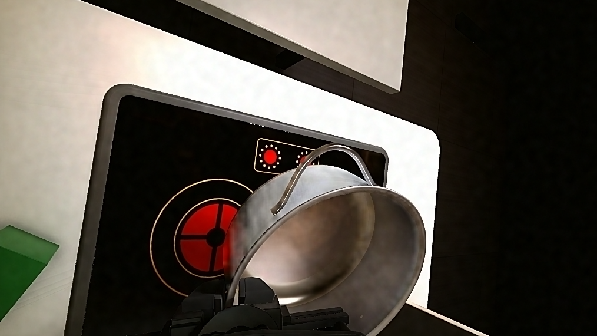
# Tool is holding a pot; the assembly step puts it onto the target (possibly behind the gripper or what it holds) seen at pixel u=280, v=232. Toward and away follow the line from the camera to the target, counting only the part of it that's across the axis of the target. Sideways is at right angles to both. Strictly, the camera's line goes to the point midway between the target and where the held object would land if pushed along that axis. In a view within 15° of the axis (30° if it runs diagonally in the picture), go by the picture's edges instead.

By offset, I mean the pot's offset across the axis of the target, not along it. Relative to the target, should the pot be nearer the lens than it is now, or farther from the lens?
Farther
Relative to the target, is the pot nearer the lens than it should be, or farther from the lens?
Nearer
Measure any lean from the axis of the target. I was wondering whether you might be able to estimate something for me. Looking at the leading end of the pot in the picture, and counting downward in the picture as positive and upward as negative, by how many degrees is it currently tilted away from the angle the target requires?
-22°
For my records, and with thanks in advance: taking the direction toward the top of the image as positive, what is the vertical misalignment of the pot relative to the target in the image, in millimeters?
+4 mm
